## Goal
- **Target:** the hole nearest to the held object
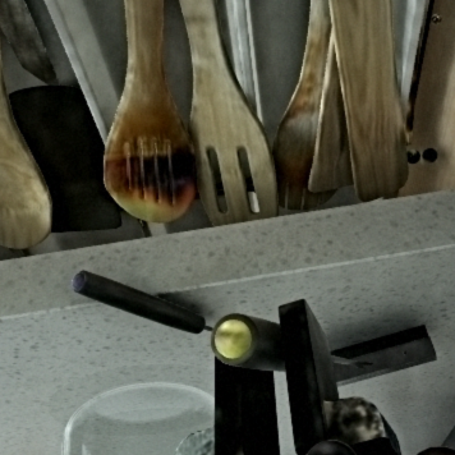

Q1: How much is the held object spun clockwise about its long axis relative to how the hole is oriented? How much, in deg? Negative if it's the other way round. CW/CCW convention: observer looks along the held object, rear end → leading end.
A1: -6
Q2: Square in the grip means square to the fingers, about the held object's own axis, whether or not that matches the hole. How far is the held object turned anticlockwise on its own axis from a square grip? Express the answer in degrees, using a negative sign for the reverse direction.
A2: 6
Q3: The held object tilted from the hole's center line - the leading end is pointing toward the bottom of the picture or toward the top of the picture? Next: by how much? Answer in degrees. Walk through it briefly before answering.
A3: Leading end at [367, 365]
50 mm back along its center line: [355, 363]
If it were straight, that would be at [355, 357]
The difference has a component of 5.7 px toward the bottom of the picture
At about 2.0 px/mm, that's 5.7 / 2.0 = 2.8 mm
Its rear end leans asin(2.8 / 50) = 3° that way, so its leading end points toward the top of the picture
Answer: up, 3°
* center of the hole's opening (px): [363, 364]
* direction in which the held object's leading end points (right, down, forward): [0.30, 0.21, 0.93]
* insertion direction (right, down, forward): [0.30, 0.27, 0.92]
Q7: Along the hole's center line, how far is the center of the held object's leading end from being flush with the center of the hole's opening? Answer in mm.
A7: Unclear from nearly end-on: about 0 to 18 mm. A look from the side would help.
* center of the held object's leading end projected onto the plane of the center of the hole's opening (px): [367, 366]
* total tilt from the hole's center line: 3°
